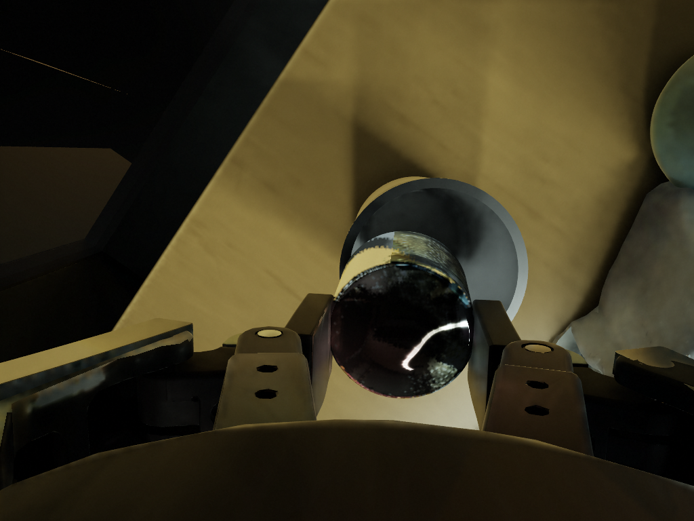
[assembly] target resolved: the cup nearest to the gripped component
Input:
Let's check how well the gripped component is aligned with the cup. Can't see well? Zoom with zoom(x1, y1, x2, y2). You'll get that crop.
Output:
zoom(260, 80, 690, 510)
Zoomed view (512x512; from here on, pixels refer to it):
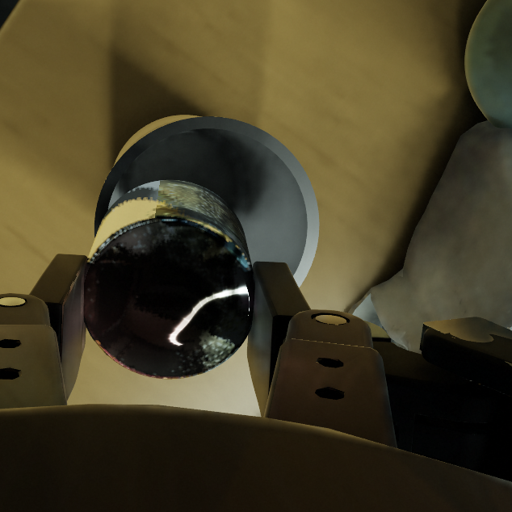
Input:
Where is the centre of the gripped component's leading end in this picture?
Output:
[170, 251]
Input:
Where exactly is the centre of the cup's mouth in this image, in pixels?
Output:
[205, 229]
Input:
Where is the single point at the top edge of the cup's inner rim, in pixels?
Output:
[208, 128]
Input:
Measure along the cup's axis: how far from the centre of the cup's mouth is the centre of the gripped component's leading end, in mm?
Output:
Can't tell exactly when looking along the axis: about 3 to 23 mm. A side view would help.
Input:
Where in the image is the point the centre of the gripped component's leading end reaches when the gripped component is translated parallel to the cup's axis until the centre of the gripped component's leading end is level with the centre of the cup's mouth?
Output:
[168, 244]
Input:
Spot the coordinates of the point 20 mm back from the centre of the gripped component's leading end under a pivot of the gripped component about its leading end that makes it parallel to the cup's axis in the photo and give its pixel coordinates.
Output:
[175, 272]
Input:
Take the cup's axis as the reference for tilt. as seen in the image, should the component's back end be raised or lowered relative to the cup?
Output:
it should be raised.
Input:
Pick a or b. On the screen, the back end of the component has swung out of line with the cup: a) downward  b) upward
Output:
a
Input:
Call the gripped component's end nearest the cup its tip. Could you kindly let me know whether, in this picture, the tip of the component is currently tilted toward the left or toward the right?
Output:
The tip is tilted toward the right.
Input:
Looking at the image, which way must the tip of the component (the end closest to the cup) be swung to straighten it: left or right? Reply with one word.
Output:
left
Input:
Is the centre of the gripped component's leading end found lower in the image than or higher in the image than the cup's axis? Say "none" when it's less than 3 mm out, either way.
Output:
lower
